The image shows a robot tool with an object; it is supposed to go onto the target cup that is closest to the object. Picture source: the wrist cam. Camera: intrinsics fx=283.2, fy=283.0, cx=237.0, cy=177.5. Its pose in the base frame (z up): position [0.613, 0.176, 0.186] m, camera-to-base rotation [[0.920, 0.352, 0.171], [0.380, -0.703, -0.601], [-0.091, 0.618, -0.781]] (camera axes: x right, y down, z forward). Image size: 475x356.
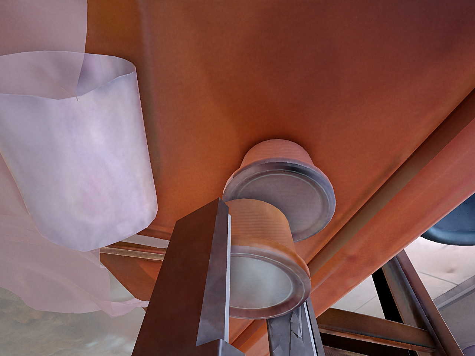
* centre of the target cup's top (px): [277, 209]
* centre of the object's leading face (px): [248, 225]
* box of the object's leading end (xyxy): [208, 196, 288, 250]
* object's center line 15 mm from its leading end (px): [245, 259]
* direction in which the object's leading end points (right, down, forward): [0.10, -0.63, 0.77]
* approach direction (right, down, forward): [0.09, -0.62, 0.78]
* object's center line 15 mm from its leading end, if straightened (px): [245, 259]
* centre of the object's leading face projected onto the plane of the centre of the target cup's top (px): [248, 222]
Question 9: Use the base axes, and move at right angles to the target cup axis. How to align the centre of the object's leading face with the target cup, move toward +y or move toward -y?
+y
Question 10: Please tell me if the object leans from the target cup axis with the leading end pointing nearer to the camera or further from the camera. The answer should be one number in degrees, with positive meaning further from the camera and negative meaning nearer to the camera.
-1
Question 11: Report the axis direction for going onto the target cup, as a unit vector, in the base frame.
[0.00, 0.00, -1.00]
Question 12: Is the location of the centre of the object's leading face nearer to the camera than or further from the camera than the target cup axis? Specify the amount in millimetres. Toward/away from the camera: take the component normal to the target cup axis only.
7.0 mm further
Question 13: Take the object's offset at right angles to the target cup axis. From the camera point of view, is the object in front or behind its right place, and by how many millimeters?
Behind, 7.0 mm
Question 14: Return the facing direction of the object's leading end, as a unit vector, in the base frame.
[0.00, 0.02, -1.00]
